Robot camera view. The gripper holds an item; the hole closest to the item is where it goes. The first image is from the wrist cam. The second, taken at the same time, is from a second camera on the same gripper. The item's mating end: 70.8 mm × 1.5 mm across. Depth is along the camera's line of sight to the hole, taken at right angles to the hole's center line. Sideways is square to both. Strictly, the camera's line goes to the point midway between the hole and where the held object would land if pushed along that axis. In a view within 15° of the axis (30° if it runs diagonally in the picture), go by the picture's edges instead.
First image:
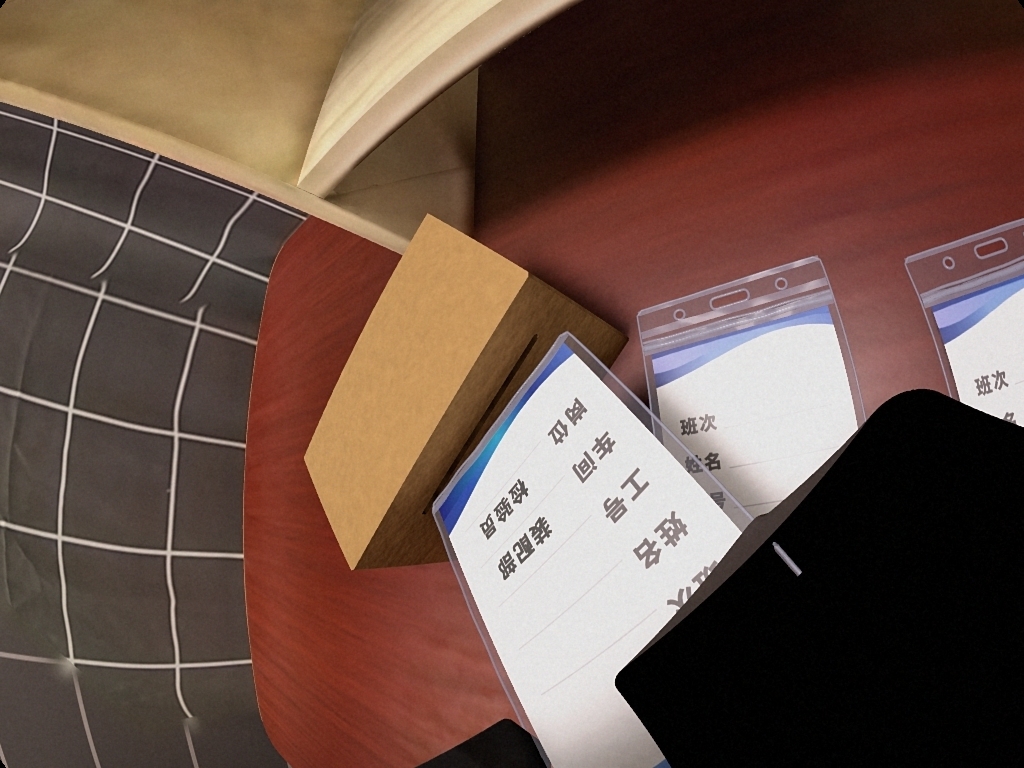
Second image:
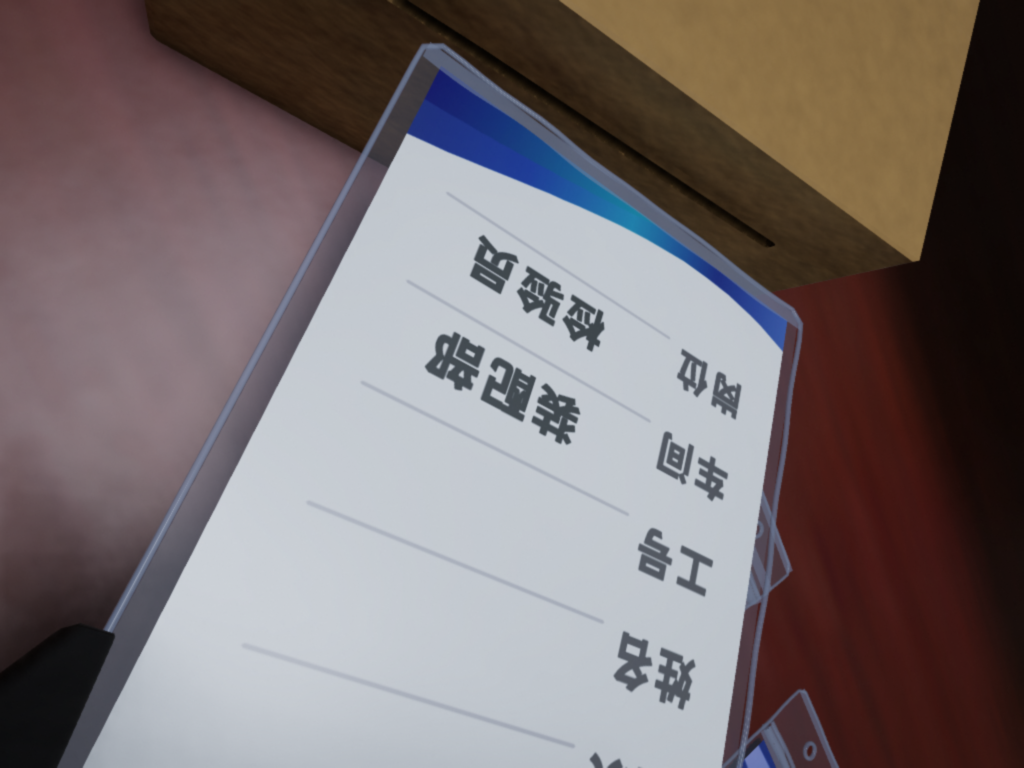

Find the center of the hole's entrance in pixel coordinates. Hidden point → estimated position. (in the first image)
(474, 432)
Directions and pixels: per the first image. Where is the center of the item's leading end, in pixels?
(491, 426)
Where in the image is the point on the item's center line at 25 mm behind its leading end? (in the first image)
(527, 488)
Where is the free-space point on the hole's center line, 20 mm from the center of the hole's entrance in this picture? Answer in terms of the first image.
(511, 475)
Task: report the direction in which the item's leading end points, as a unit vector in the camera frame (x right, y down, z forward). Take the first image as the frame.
[-0.39, -0.54, 0.74]
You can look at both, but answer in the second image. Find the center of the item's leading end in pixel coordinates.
(641, 194)
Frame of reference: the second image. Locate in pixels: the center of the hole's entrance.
(600, 133)
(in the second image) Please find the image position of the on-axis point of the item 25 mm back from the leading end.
(599, 342)
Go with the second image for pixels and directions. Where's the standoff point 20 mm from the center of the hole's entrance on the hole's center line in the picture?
(557, 255)
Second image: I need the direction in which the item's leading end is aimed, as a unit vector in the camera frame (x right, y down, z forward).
[0.29, -0.87, 0.40]
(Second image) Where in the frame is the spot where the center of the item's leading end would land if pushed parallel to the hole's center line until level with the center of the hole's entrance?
(656, 149)
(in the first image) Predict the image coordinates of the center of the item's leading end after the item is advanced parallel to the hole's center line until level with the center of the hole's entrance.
(478, 411)
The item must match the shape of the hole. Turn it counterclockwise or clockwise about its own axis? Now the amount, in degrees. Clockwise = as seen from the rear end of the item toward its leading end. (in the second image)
counterclockwise, 1°
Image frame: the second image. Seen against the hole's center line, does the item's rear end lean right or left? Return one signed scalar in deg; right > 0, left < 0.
1
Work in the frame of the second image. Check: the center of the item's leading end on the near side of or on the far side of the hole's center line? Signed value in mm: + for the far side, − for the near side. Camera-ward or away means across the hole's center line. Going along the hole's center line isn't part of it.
-0.5
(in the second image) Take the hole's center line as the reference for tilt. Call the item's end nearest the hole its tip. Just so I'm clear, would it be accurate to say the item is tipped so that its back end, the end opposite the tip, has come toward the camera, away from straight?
Yes
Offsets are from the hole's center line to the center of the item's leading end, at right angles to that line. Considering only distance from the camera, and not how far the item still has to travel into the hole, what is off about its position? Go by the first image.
It is too close to the camera
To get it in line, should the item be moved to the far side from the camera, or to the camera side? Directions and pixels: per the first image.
To the far side from the camera, 6.9 mm.
